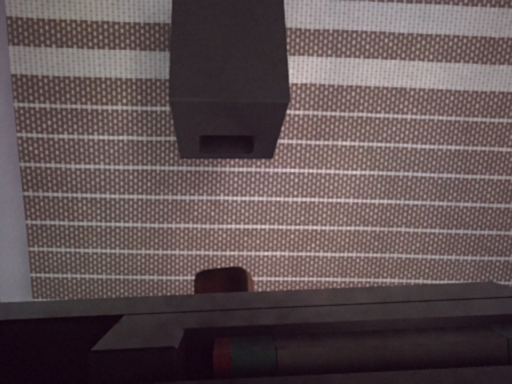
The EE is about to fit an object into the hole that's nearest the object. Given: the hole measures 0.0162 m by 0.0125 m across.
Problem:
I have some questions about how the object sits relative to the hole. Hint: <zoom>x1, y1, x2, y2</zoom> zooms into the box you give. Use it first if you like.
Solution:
<zoom>100, 90, 330, 320</zoom>
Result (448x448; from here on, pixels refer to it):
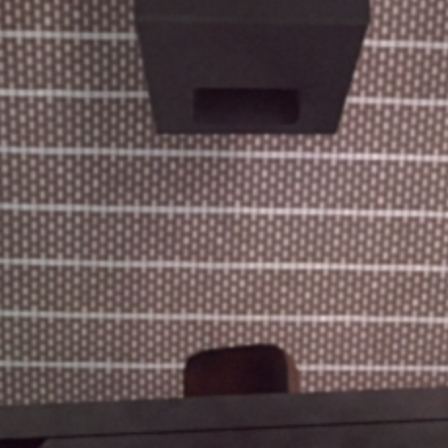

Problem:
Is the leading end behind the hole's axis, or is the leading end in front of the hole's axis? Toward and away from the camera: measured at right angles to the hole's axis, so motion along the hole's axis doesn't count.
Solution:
Behind

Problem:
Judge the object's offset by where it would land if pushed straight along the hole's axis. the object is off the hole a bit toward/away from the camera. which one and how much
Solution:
away, 8.3 mm

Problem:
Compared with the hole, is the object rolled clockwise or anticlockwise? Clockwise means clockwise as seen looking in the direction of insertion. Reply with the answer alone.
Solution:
Anticlockwise

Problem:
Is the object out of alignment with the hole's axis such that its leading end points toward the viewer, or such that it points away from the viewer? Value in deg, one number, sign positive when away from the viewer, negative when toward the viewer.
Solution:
1

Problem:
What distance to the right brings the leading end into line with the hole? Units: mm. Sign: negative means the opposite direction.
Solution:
1.0

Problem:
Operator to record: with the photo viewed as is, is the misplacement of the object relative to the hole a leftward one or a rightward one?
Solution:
Leftward

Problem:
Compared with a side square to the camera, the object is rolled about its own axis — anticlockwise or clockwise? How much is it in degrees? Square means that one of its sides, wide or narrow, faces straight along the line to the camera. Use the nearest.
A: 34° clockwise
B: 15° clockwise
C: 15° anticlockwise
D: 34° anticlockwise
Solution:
C
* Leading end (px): (241, 350)
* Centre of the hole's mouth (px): (246, 107)
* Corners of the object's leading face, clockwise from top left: (183, 348), (281, 339), (296, 352), (205, 359)
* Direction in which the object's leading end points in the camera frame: [-0.05, -0.94, 0.34]
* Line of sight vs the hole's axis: 65°
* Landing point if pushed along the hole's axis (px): (239, 129)
